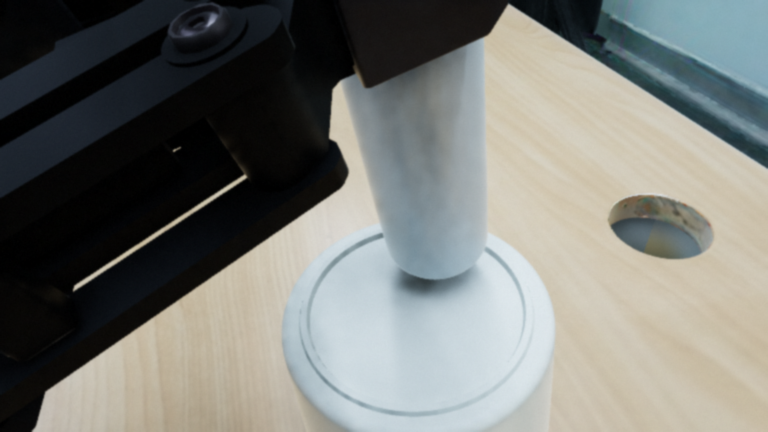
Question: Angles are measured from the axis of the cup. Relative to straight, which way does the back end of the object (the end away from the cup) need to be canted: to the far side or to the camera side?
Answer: Far side

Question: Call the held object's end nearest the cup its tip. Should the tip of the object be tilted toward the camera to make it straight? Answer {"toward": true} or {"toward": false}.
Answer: {"toward": true}

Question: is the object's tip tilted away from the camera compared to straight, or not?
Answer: yes

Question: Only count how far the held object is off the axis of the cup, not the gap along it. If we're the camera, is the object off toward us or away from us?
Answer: away from us

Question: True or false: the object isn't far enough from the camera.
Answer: False

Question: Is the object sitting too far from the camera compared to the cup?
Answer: Yes

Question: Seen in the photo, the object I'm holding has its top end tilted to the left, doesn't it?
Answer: Yes

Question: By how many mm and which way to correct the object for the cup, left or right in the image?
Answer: 6.4 mm left

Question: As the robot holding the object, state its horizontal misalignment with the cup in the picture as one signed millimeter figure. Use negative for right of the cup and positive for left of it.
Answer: -6.4 mm

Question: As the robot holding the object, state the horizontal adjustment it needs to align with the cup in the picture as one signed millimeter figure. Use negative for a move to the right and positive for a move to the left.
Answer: +6.4 mm
